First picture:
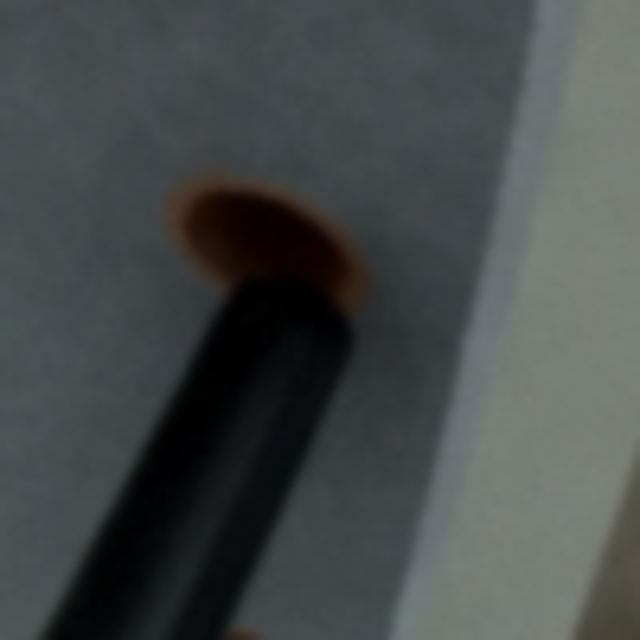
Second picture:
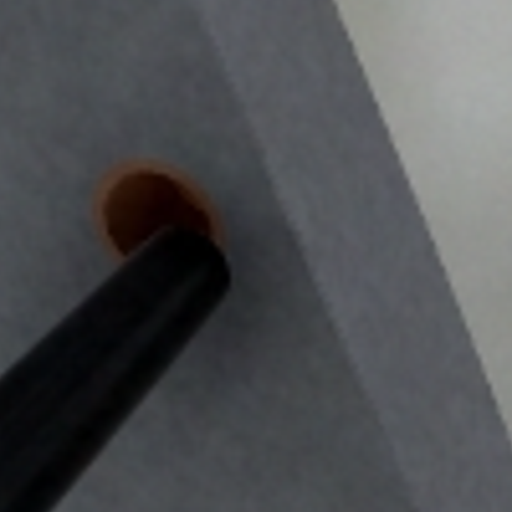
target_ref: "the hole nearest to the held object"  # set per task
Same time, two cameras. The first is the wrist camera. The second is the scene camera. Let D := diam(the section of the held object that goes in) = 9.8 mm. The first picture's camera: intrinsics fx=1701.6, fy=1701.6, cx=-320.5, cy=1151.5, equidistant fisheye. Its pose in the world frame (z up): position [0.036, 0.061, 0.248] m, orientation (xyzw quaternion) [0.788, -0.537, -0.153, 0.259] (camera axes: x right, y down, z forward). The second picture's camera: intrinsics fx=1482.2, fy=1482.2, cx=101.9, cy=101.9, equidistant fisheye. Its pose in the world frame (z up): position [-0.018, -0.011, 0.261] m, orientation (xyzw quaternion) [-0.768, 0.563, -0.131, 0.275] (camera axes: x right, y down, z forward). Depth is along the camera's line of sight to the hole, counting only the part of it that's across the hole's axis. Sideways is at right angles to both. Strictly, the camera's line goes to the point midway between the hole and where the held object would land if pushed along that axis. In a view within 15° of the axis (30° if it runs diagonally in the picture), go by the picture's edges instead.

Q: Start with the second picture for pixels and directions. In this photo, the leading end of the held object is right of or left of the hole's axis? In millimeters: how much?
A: 4.8 mm right

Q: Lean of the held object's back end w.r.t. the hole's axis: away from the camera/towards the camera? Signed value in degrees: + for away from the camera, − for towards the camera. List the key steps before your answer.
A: If it were straight, the held object would be seen about 41° from end-on
It's seen about 41° from end-on
Its back end leans 41 - 41 = 0°
Answer: 0
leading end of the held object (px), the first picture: (296, 308)
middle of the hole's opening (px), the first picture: (266, 250)
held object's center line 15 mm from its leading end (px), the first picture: (211, 483)
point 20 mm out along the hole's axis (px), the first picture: (150, 490)
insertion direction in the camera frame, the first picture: [0.46, -0.89, -0.04]
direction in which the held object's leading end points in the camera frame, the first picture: [0.47, -0.88, -0.05]
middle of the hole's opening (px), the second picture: (157, 226)
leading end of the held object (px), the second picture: (192, 263)
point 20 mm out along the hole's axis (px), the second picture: (50, 334)
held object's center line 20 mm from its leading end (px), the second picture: (85, 378)
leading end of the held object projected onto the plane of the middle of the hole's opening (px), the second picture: (196, 258)
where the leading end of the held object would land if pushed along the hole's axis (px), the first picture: (301, 297)

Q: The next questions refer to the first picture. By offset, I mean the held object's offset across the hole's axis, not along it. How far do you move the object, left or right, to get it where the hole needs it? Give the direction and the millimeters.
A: 3.4 mm left
